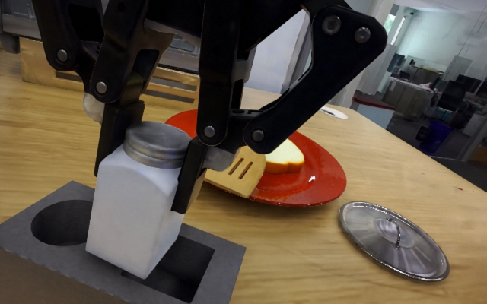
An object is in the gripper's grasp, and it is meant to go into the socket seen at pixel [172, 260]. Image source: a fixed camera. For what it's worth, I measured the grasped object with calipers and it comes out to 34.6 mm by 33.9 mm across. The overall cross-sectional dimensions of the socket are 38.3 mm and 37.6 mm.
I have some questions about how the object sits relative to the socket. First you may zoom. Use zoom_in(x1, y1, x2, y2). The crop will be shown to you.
zoom_in(0, 24, 280, 304)
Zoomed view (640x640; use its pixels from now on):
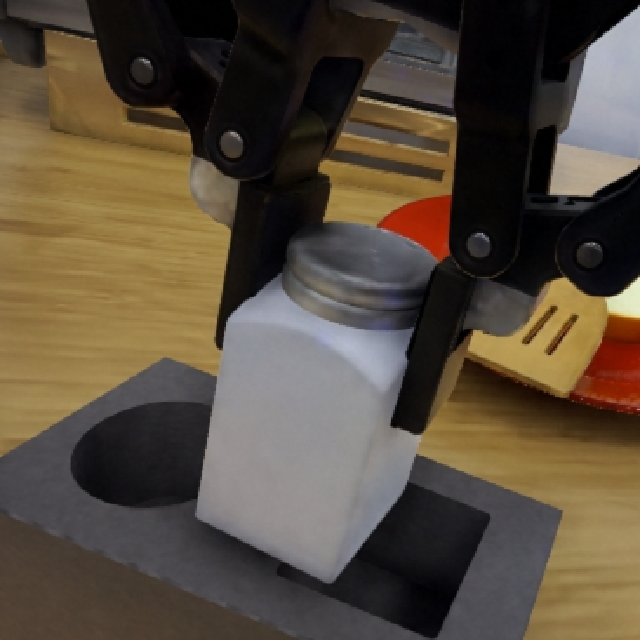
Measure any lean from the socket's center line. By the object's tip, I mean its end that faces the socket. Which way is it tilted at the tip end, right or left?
left
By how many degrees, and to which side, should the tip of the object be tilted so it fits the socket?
4° to the right
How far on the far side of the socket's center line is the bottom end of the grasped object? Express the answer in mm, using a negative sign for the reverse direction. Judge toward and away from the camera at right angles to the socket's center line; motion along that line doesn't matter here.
6.7
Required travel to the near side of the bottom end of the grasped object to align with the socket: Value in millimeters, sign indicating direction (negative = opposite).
6.7
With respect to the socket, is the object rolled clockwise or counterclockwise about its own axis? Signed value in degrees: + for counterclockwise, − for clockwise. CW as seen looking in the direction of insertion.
-2
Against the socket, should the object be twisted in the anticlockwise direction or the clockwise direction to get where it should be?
anticlockwise
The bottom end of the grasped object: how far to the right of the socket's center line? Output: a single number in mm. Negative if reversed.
-20.8
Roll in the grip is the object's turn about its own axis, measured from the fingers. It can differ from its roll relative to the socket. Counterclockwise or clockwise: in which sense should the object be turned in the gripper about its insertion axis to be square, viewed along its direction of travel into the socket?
Counterclockwise
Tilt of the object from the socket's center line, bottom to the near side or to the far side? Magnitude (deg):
Near side, 3°
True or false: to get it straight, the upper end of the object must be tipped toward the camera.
True
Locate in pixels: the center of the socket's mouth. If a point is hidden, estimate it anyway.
[393, 541]
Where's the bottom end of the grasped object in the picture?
[308, 503]
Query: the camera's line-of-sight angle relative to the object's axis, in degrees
46°
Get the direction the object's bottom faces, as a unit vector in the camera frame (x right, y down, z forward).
[-0.33, 0.87, 0.36]
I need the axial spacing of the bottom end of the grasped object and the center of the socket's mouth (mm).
2.5 mm
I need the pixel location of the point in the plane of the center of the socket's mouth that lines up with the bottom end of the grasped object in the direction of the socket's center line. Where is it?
[307, 511]
